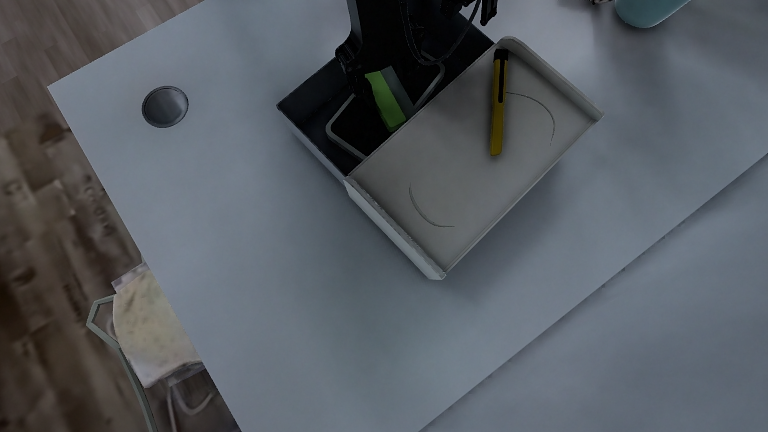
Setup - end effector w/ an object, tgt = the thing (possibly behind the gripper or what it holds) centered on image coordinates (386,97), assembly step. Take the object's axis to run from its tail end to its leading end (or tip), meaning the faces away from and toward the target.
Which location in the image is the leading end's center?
[386, 95]
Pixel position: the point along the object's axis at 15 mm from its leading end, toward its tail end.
[387, 89]
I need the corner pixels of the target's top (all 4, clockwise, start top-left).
[400, 35], [449, 66], [371, 166], [320, 130]
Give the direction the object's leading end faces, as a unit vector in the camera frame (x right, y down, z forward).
[-0.05, 0.10, 0.99]
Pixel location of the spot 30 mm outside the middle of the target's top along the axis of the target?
[386, 83]
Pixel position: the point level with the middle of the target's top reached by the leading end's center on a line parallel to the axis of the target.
[386, 98]
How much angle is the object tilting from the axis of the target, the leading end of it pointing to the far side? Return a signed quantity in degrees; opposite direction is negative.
5
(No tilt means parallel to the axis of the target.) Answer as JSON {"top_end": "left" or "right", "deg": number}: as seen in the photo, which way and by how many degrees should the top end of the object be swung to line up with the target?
{"top_end": "left", "deg": 2}
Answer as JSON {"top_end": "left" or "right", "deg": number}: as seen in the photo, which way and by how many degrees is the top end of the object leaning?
{"top_end": "right", "deg": 2}
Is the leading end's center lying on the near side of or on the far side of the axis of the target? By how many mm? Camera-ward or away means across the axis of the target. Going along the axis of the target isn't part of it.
near side, 1 mm
